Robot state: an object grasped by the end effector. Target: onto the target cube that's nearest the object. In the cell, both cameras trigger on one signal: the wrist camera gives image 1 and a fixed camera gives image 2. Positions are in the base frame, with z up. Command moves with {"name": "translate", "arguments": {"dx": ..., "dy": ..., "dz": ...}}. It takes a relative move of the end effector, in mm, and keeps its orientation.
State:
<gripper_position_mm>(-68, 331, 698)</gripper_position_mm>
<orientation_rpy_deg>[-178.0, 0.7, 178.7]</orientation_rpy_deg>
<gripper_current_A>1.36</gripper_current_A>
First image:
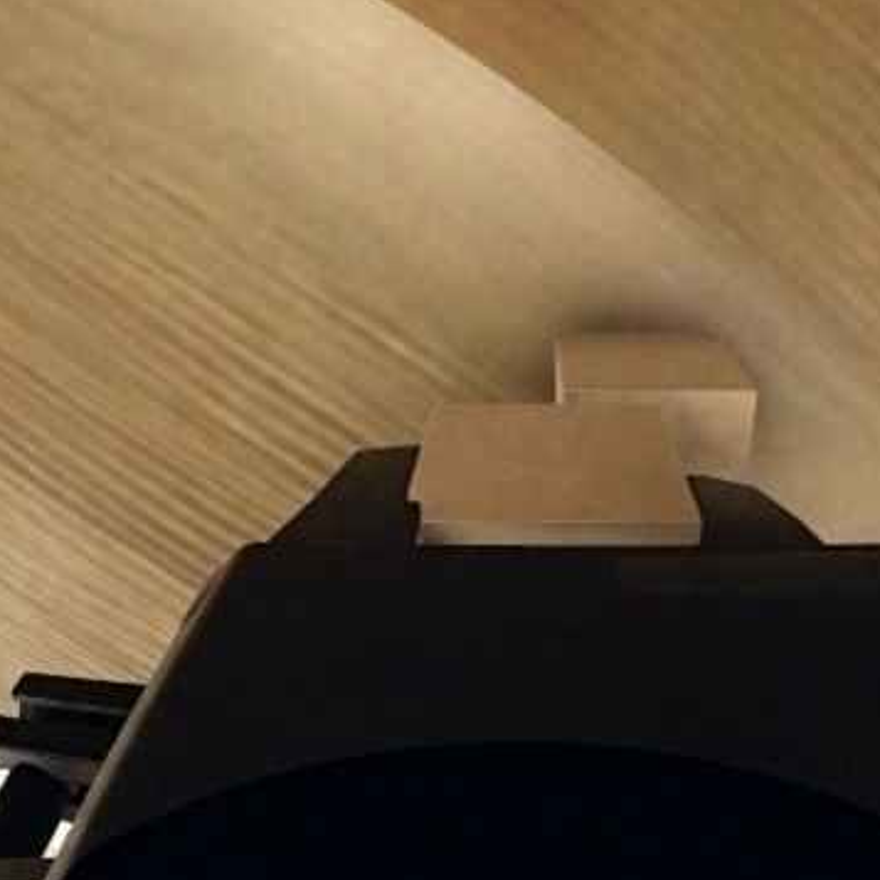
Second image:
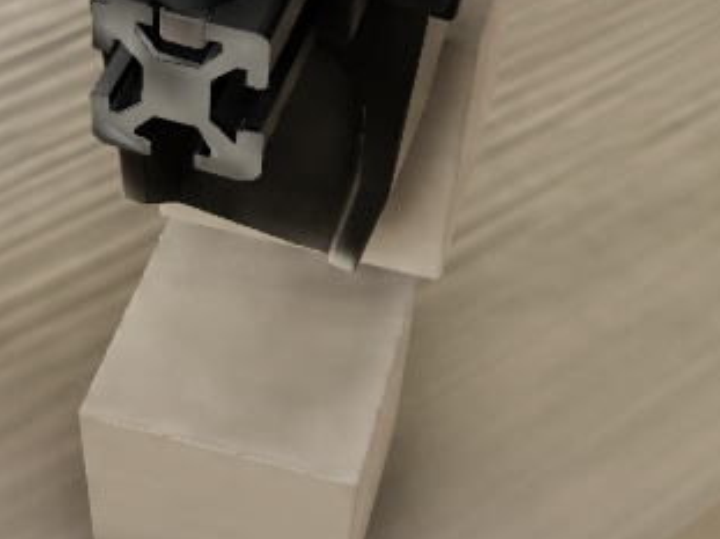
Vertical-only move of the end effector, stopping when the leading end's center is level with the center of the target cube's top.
{"name": "translate", "arguments": {"dx": 0, "dy": 0, "dz": -12}}
